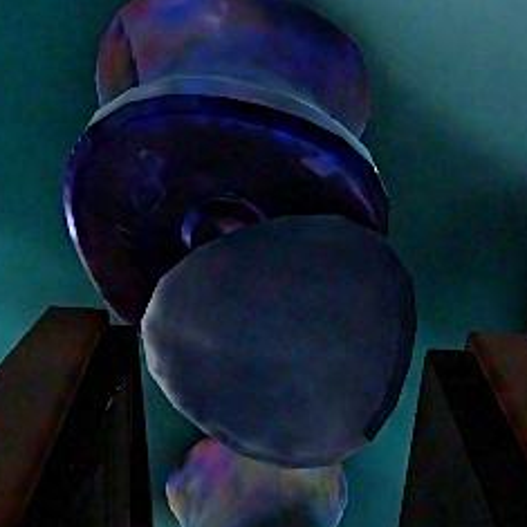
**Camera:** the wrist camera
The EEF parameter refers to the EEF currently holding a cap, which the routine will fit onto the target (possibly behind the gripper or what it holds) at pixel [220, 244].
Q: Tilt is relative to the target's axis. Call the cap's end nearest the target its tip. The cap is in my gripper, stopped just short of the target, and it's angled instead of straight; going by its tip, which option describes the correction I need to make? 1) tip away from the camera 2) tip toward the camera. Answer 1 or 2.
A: 2
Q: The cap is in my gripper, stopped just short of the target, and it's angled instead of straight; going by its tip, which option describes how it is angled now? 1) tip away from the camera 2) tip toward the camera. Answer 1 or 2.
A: 1
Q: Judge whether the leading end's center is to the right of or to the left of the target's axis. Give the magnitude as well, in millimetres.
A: right, 5 mm
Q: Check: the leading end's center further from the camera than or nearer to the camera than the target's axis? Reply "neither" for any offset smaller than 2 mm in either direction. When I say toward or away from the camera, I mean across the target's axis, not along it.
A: further
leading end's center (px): (285, 341)
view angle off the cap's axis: 21.0 deg
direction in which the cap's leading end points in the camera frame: [0.01, -0.38, 0.92]
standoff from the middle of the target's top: 3 mm
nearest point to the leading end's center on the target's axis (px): (219, 273)
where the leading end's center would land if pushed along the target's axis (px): (284, 311)
